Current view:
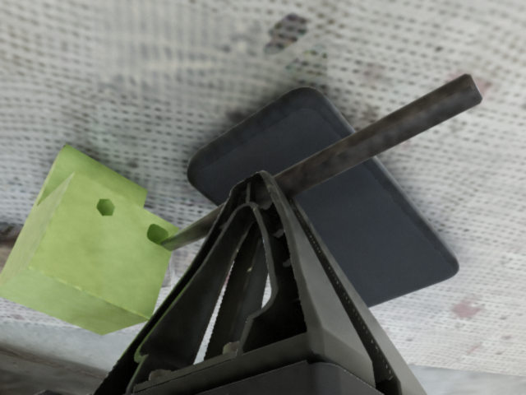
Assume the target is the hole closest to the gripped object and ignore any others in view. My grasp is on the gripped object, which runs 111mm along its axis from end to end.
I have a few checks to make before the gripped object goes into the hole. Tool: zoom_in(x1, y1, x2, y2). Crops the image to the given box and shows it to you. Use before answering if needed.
zoom_in(120, 190, 220, 290)
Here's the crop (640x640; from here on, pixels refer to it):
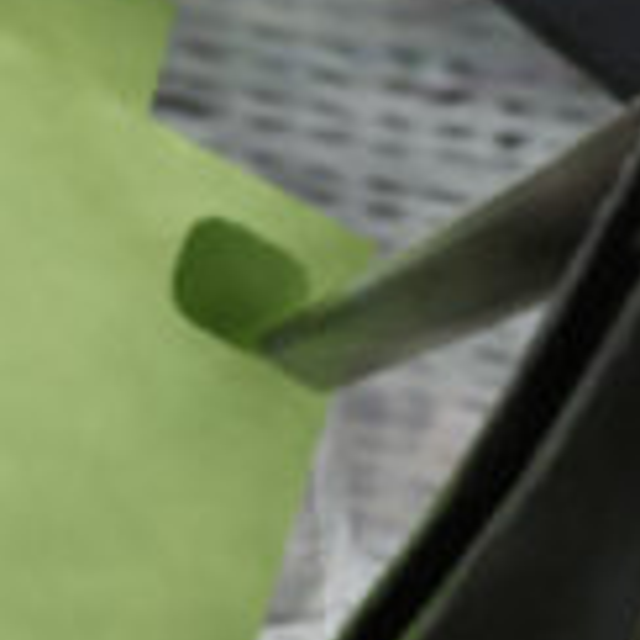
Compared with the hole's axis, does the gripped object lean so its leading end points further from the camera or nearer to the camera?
Nearer
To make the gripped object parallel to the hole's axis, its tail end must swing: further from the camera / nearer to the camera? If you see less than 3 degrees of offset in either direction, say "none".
Nearer
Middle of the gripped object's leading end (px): (295, 365)
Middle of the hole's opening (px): (241, 288)
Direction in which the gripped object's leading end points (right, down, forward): [-0.78, 0.40, 0.47]
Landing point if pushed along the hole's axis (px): (262, 381)
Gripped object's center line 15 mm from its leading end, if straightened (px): (445, 289)
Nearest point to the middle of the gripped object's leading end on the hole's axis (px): (273, 270)
